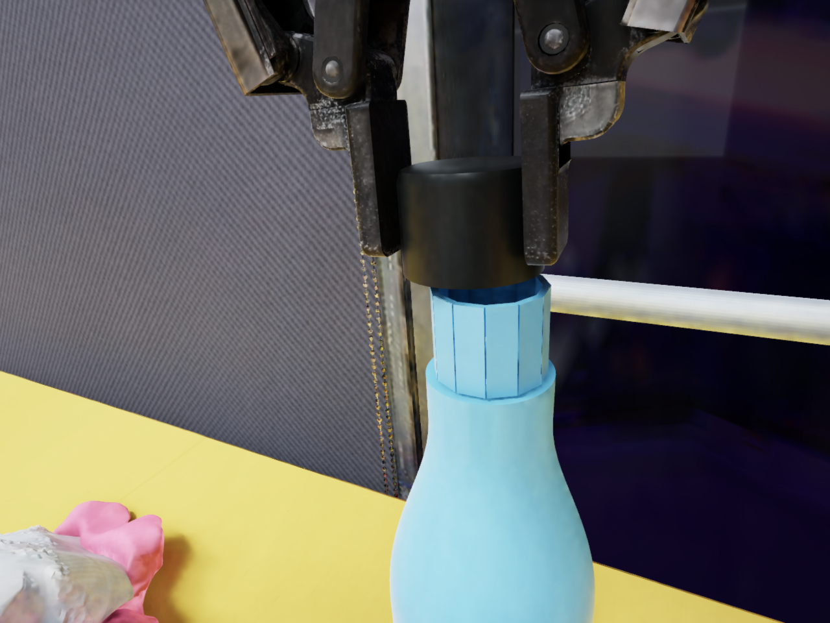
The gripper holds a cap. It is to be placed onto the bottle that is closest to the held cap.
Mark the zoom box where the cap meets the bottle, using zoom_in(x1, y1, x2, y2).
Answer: zoom_in(330, 130, 590, 390)
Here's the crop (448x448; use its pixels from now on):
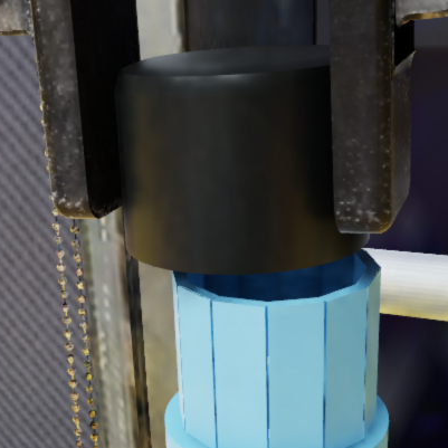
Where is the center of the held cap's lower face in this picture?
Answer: (246, 239)
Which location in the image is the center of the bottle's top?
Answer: (274, 266)
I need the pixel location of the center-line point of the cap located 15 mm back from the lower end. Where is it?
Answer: (242, 142)
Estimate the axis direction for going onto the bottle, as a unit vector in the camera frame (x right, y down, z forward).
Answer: [0.07, 0.92, 0.39]
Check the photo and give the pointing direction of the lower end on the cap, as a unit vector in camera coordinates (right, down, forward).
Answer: [0.07, 0.94, 0.33]
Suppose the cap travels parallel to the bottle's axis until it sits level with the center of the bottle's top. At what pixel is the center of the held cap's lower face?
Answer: (246, 260)
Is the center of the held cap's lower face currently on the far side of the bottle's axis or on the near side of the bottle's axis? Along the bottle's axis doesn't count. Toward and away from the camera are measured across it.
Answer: Far side
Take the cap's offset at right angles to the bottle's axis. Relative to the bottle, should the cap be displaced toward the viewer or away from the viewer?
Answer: Toward the viewer
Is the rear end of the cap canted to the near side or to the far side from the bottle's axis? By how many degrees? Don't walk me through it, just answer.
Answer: Far side, 3°
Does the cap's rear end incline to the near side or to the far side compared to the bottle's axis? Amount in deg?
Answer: Far side, 3°
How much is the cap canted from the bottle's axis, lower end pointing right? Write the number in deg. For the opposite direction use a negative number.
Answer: 1
